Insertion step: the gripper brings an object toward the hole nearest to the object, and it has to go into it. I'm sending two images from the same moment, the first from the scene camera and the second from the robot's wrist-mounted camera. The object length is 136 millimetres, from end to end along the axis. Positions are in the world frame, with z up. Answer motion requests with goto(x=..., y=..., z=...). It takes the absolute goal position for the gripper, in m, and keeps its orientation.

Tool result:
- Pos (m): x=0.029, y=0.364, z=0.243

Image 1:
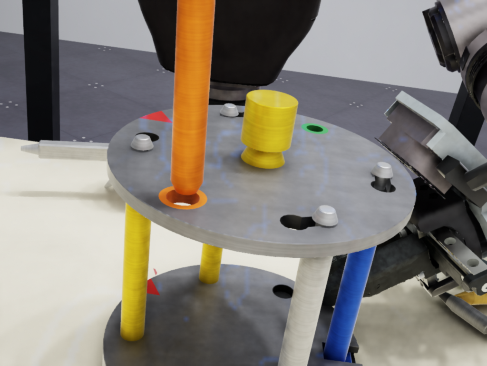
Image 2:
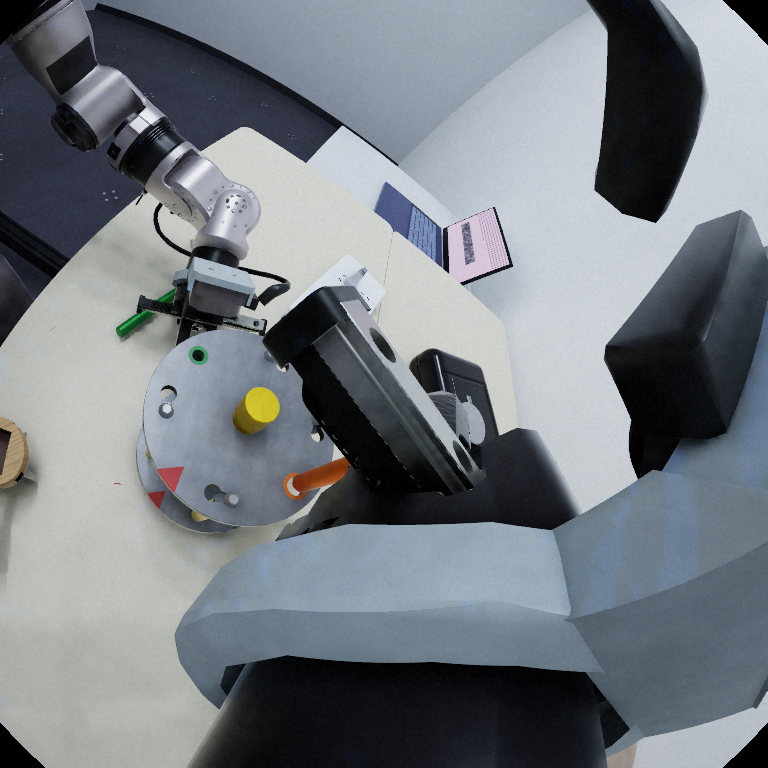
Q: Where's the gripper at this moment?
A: x=0.029, y=0.364, z=0.243
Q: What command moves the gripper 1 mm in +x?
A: goto(x=0.030, y=0.364, z=0.243)
